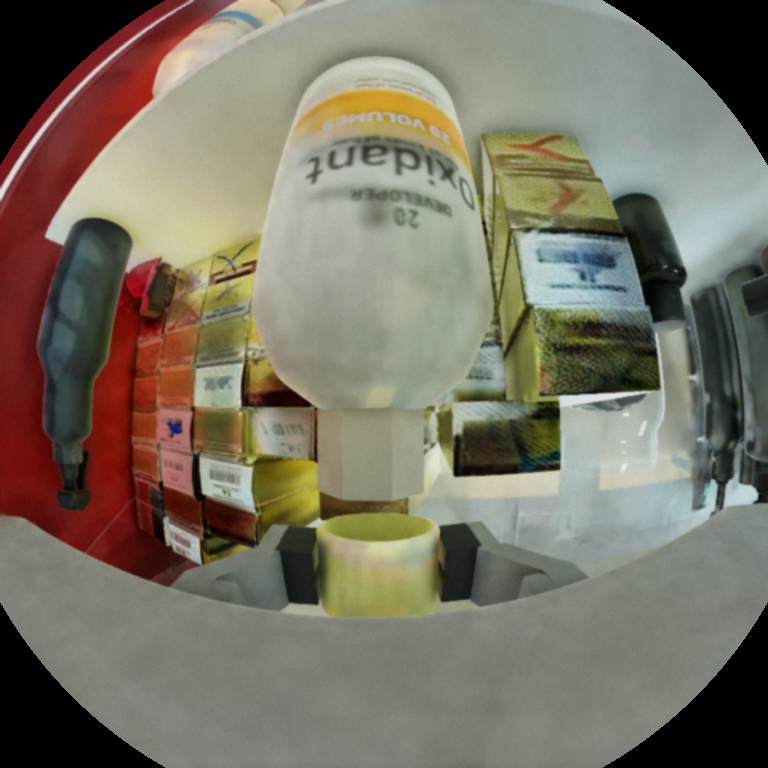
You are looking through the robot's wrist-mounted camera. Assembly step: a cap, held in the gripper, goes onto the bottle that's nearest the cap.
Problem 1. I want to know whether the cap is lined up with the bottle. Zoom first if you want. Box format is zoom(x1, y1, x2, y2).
zoom(250, 440, 450, 640)
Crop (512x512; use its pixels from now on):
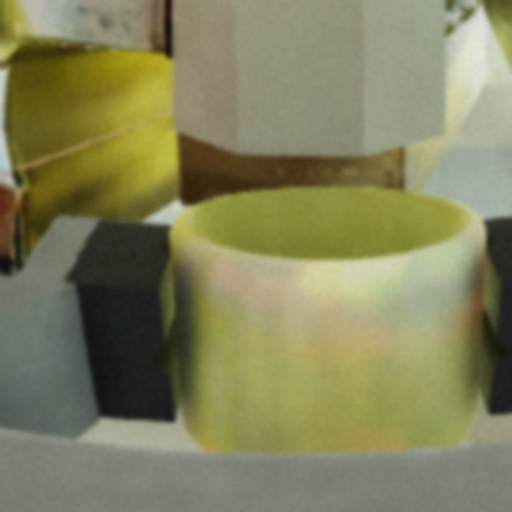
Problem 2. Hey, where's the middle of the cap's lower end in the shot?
(327, 217)
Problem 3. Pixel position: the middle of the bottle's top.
(312, 123)
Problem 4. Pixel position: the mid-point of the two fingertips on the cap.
(327, 271)
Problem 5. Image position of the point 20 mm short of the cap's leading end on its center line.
(329, 378)
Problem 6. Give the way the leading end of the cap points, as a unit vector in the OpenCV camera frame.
[-0.01, -0.98, 0.19]
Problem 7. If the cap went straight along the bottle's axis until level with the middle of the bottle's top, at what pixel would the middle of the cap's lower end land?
(327, 119)
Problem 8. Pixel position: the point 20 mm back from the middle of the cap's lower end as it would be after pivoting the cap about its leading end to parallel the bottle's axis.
(329, 372)
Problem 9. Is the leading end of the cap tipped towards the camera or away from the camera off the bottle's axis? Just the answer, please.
Away
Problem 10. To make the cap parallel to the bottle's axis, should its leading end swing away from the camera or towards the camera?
Towards
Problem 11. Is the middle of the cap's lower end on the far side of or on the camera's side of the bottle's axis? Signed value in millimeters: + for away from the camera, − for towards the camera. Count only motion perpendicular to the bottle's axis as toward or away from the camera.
1.8
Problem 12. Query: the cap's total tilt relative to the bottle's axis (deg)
4.6°
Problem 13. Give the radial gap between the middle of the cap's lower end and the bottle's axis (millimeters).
2.4 mm
